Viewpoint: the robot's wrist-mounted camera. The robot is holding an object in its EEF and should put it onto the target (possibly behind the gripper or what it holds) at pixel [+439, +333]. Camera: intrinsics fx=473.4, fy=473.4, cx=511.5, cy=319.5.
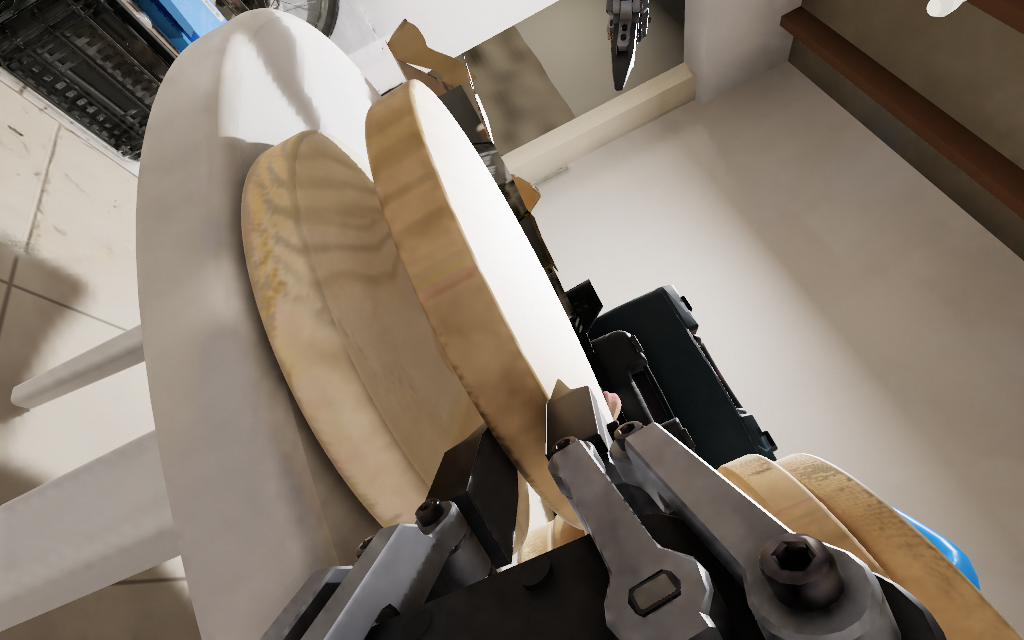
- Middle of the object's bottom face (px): (501, 310)
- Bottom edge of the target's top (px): (531, 520)
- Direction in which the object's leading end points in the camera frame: [-0.88, 0.44, 0.18]
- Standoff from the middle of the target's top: 32.3 mm
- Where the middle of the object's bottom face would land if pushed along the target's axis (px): (442, 339)
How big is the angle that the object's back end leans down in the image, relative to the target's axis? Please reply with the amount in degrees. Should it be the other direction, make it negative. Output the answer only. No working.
-1
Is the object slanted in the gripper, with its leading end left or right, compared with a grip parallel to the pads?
Left
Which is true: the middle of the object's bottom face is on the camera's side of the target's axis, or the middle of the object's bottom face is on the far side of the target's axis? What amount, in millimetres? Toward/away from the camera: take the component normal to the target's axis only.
0.0 mm
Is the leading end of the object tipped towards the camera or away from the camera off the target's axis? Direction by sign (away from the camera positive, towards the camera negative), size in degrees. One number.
+5
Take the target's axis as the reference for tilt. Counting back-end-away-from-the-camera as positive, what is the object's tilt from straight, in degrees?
-5 degrees
